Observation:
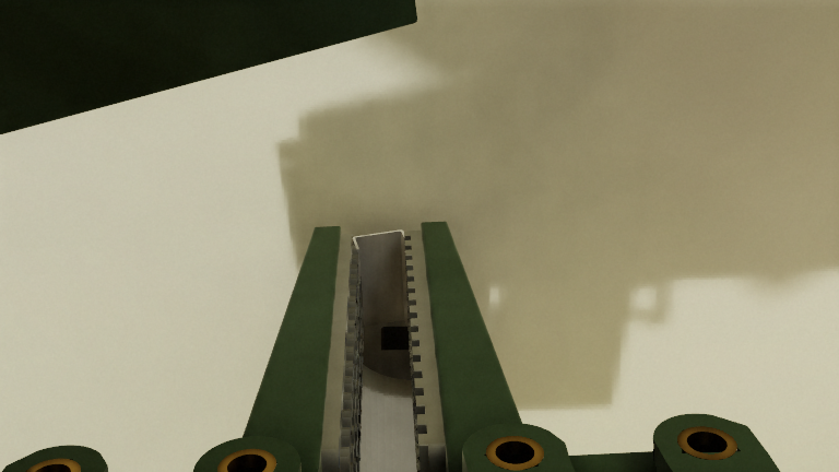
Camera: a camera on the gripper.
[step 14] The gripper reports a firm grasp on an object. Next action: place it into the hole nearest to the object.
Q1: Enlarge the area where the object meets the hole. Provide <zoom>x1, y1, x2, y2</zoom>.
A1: <zoom>300, 210, 480, 390</zoom>
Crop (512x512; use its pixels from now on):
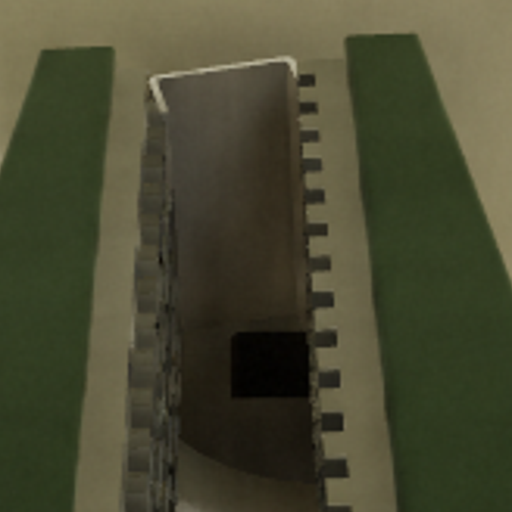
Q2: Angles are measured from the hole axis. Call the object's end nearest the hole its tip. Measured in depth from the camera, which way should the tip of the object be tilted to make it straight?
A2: Away from the camera
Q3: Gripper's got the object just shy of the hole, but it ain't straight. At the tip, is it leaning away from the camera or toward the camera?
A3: Toward
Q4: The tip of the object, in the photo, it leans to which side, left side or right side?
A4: right
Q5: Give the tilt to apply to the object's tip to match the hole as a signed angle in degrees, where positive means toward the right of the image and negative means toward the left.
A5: -2°
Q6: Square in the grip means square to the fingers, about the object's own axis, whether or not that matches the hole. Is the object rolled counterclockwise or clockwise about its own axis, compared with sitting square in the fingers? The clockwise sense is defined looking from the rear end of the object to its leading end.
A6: counterclockwise
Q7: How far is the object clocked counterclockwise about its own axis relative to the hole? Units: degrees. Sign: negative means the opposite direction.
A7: 12
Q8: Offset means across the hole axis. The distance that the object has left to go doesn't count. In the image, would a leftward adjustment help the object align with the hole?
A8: No
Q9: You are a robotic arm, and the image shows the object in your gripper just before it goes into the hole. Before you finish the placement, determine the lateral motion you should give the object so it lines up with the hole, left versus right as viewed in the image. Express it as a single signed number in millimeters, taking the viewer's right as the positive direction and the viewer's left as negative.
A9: +5.0 mm
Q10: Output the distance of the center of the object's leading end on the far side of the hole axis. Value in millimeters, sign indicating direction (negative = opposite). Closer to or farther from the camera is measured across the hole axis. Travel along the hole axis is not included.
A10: 0.4
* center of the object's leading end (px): [241, 339]
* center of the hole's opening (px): [318, 363]
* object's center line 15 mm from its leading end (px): [231, 145]
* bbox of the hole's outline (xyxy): [230, 329, 408, 398]
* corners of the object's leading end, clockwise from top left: [165, 331], [302, 309], [318, 347], [178, 371]
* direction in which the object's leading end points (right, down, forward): [0.03, 0.87, 0.50]
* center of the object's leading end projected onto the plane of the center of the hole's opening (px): [241, 359]
